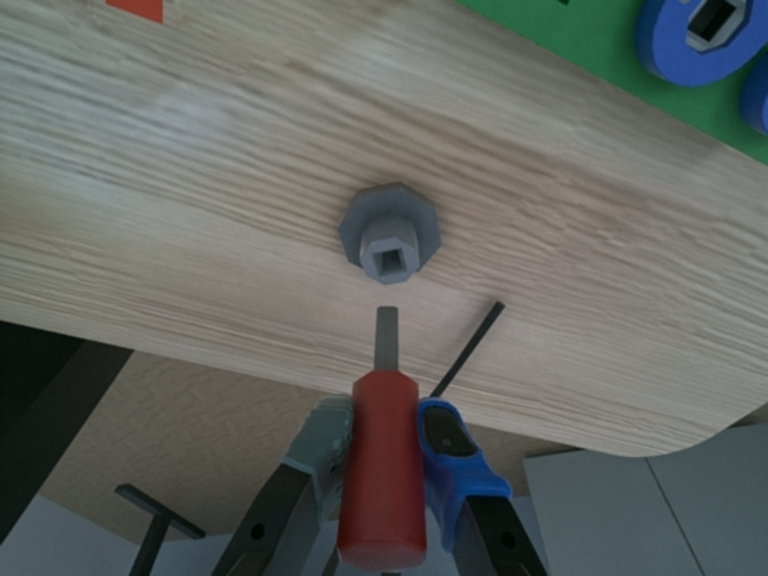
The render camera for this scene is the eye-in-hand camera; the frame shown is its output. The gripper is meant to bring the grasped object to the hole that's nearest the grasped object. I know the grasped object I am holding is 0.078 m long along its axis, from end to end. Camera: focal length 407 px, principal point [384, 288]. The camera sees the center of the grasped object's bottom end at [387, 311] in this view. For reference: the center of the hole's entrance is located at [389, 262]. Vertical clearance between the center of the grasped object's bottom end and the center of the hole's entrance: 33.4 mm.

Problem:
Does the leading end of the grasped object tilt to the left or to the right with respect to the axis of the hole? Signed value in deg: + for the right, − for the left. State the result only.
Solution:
0
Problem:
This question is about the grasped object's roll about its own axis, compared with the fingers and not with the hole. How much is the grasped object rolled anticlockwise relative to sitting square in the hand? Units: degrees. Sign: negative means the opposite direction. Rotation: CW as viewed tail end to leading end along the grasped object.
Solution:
+2
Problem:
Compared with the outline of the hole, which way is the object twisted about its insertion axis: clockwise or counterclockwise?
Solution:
It's twisted clockwise.
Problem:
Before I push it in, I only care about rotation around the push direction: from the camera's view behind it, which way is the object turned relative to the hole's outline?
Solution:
Clockwise
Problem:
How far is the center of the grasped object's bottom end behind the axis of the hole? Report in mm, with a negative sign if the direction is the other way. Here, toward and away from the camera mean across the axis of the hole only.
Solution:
-2.1
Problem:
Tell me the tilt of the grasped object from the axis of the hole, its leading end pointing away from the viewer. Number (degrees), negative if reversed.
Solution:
+1
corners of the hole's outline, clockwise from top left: [372, 253], [400, 248], [406, 271], [379, 275]
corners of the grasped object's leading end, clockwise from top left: [377, 304], [397, 304], [397, 319], [378, 319]
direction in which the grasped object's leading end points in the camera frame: [0.02, -0.63, 0.78]
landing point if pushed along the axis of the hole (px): [388, 258]
